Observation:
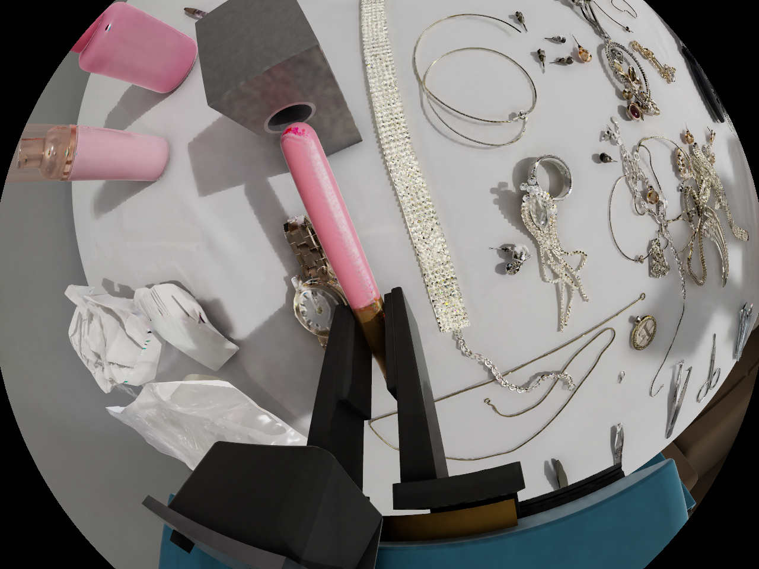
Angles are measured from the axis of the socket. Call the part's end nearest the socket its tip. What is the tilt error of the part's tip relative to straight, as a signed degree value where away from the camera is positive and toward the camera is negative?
-12.2°
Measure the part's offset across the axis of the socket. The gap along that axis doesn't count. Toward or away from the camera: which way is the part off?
Away from the camera
